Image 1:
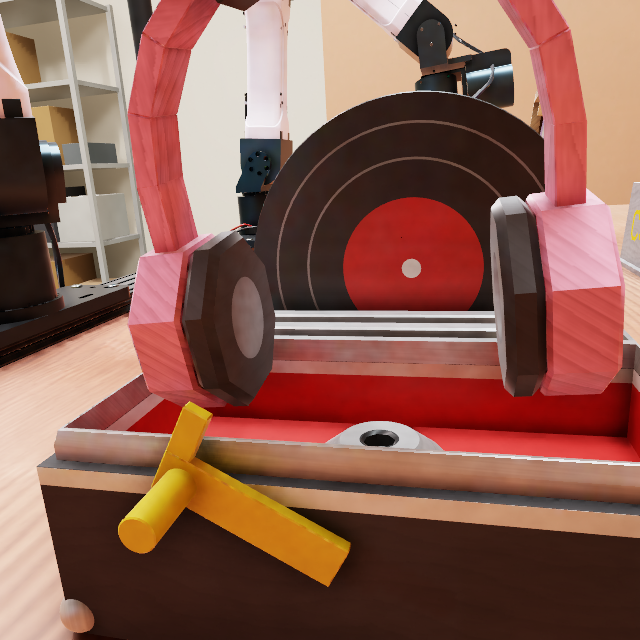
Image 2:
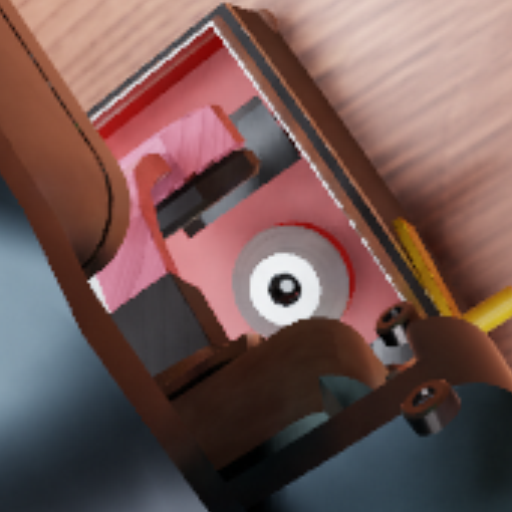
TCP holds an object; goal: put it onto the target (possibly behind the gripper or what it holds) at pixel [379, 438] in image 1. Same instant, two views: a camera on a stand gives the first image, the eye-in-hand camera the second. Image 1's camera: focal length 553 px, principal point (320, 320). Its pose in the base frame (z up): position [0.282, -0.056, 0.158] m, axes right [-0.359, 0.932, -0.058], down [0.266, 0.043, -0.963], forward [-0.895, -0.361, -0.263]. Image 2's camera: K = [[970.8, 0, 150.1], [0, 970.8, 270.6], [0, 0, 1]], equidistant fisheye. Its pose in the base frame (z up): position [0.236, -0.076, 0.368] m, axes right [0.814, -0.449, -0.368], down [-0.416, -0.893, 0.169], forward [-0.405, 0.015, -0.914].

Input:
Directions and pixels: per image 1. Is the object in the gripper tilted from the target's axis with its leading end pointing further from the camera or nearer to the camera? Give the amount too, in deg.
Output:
further, 7 degrees
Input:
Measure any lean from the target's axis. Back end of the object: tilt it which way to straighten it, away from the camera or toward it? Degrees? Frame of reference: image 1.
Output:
Away from the camera, 7°
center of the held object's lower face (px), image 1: (376, 383)
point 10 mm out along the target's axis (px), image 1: (378, 405)
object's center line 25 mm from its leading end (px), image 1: (364, 297)
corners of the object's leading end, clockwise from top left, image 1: (209, 374), (586, 354), (607, 397), (179, 411)
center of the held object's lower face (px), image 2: (272, 299)
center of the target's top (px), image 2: (284, 289)
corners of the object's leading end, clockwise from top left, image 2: (135, 169), (192, 126), (405, 428), (346, 465)
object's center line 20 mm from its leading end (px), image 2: (265, 314)
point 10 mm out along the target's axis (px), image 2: (276, 295)
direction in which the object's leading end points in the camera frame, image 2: [0.22, -0.16, 0.96]
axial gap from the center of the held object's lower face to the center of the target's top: 16.5 mm
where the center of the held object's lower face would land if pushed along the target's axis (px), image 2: (286, 289)
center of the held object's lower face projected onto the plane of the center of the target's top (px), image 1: (378, 439)
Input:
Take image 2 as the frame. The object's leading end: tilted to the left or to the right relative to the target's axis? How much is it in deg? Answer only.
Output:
left, 9 degrees
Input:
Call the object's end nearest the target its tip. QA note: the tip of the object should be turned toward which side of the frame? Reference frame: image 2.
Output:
Right
